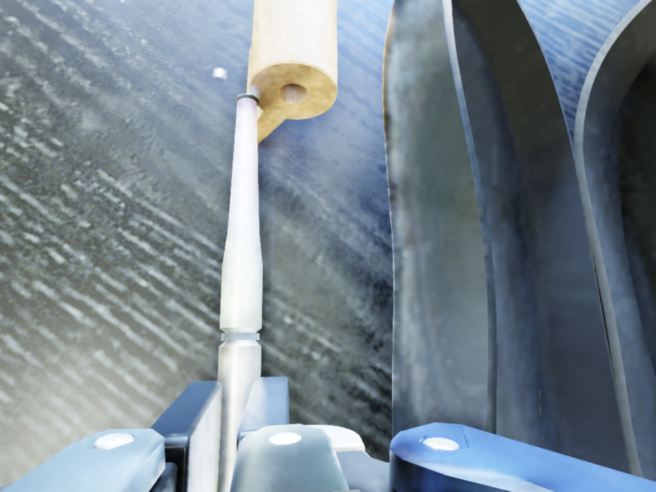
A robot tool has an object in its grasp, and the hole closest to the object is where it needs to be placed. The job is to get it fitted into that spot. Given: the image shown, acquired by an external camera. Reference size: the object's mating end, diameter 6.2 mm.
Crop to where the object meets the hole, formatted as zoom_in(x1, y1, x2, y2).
zoom_in(170, 0, 390, 220)
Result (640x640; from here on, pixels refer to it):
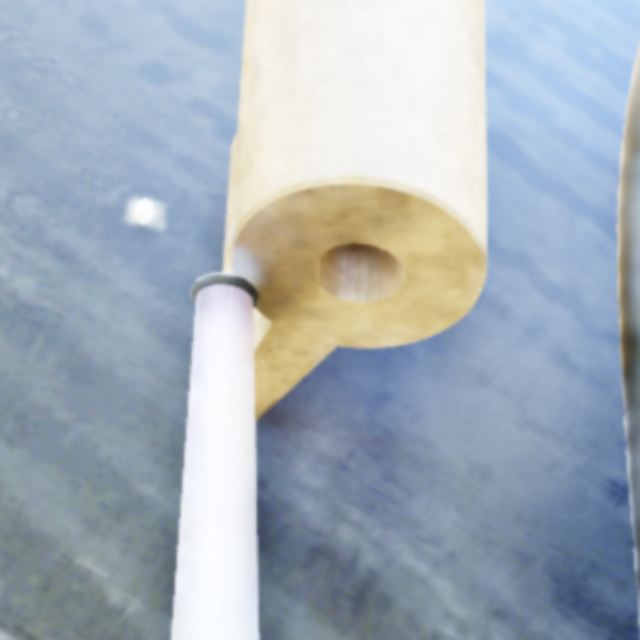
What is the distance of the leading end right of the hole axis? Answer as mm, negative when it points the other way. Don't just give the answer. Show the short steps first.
Leading end at (225,291), hole at (359,273)
Gap along the axis ≈ 1.2 mm
Pushed straight in, it lands at (225,279)
Its miss has a component of 133.1 px left
Scale that way ≈ 11.24 px/mm
Offset = 133.1 / 11.24 = 11.8 mm
=> -11.8
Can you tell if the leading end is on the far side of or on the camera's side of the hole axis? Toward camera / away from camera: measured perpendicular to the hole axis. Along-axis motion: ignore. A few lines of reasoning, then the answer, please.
Leading end at (225,291), hole at (359,273)
Gap along the axis ≈ 1.2 mm
Pushed straight in, it lands at (225,279)
Its miss has a component of 18.8 px away from the camera
Scale that way ≈ 7.09 px/mm
Offset = 18.8 / 7.09 = 2.7 mm
=> far side
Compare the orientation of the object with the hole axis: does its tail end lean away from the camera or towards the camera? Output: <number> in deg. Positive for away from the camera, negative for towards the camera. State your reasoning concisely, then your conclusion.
If it were straight, the object would be seen about 54° from end-on
It's seen about 58° from end-on
Its tail end leans 58 - 54 = 4° away from the camera, so its leading end points towards the camera
=> +4
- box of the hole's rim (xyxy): [314, 243, 404, 302]
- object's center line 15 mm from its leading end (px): (220,444)
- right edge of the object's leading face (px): (260,293)
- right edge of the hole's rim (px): (404,278)
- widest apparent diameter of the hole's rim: 90 px
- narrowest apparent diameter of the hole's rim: 58 px
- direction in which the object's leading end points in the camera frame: [-0.02, -0.97, 0.24]
